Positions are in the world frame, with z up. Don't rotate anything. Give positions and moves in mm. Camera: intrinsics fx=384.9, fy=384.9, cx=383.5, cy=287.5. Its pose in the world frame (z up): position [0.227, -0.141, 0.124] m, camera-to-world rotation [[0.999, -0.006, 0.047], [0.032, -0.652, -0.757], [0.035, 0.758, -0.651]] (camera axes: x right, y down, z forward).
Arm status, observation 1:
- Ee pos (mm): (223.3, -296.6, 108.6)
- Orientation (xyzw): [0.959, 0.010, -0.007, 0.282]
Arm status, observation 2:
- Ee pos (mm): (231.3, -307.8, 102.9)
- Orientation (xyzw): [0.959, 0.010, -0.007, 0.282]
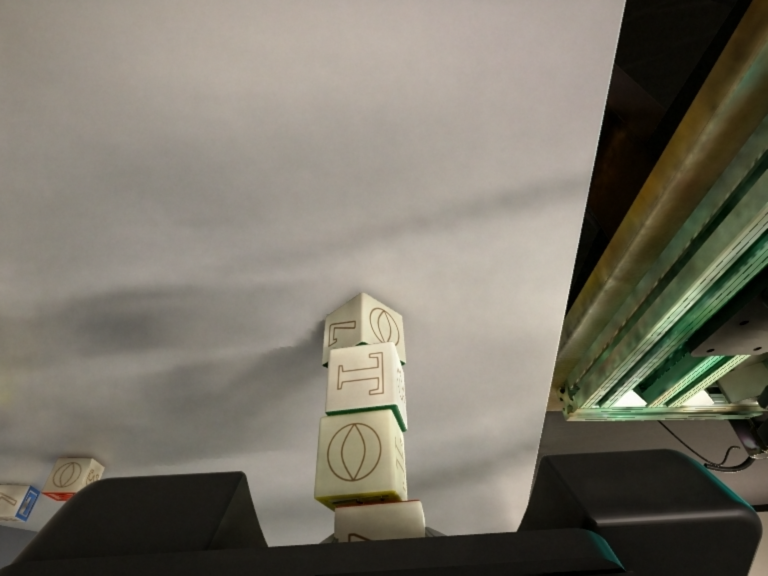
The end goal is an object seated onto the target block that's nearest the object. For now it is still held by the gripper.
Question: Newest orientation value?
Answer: [0.959, 0.010, -0.007, 0.282]
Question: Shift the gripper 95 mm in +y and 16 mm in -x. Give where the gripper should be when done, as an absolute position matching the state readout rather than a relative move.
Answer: (215.3, -212.8, 102.9)
